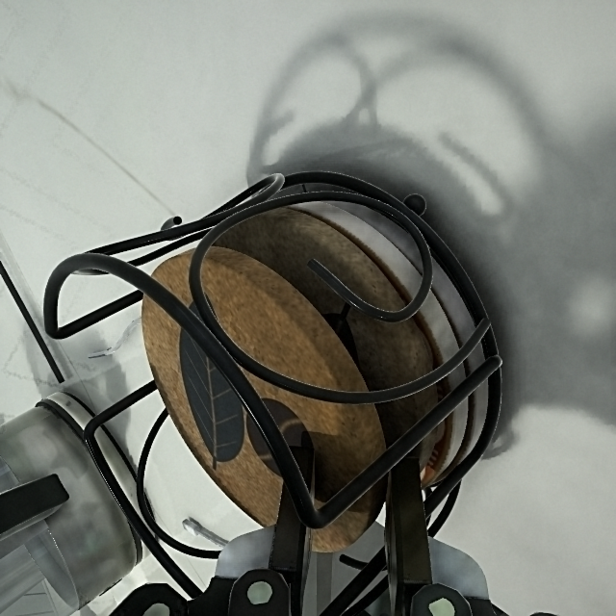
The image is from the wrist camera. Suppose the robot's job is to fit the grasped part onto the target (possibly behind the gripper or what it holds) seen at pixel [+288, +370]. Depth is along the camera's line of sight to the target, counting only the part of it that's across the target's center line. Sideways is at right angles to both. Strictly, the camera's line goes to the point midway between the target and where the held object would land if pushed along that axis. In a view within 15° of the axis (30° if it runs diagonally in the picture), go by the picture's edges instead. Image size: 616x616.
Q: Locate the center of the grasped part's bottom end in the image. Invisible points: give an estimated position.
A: [258, 397]
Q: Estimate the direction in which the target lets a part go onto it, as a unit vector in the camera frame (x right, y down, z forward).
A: [0.68, -0.39, 0.61]
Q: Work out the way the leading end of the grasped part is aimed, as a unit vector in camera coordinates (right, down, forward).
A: [0.68, -0.40, 0.62]
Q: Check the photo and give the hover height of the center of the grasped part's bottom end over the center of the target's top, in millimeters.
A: 10.9 mm
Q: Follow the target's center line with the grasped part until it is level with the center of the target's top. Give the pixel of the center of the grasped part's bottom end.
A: [284, 381]
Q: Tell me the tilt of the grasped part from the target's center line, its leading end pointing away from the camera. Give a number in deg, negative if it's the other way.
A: 0.1
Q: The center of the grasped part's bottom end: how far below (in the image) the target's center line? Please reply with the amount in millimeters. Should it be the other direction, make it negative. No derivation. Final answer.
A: 2.1
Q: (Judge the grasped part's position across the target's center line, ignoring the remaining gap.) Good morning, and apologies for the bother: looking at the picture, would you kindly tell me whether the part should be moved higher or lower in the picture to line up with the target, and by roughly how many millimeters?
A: Higher, by 2.1 mm
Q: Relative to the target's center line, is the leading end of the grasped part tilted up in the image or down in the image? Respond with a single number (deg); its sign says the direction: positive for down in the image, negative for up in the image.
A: -0.9
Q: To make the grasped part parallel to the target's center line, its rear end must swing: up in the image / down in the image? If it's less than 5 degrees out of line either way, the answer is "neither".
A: neither
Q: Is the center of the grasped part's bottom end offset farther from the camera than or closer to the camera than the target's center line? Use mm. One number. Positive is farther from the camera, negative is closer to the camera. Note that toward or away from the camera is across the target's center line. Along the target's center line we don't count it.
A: 5.8
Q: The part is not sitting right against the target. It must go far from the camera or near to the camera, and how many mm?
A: Near to the camera, by 5.8 mm.
